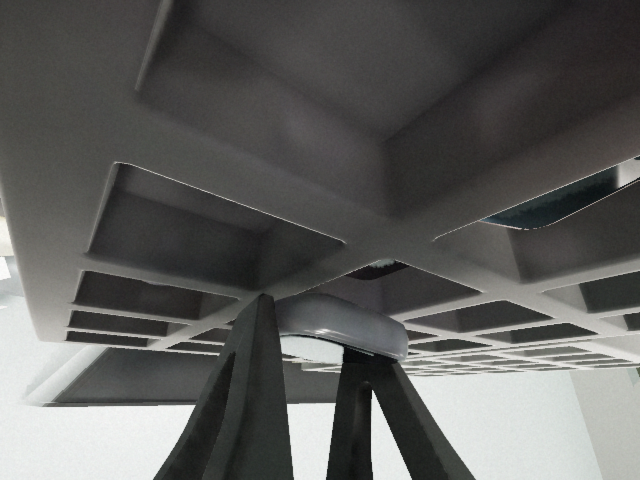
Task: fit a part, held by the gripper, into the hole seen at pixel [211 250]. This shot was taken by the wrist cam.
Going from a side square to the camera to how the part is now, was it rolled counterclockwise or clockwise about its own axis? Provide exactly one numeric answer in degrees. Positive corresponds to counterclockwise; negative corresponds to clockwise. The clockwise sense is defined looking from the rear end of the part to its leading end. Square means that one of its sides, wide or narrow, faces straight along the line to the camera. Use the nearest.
-33

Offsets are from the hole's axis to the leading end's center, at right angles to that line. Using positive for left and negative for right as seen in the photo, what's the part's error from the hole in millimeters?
-34.7 mm

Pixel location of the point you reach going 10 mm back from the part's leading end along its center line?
(316, 347)

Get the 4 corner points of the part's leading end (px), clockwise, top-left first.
(245, 305), (314, 283), (412, 321), (326, 330)

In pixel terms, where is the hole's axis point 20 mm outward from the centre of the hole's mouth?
(199, 316)

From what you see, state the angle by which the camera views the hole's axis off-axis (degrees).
67

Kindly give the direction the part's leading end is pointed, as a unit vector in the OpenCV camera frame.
[0.16, -0.88, 0.45]

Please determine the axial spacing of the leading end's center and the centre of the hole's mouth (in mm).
17.4

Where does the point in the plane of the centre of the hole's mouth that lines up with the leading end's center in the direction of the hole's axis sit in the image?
(322, 258)
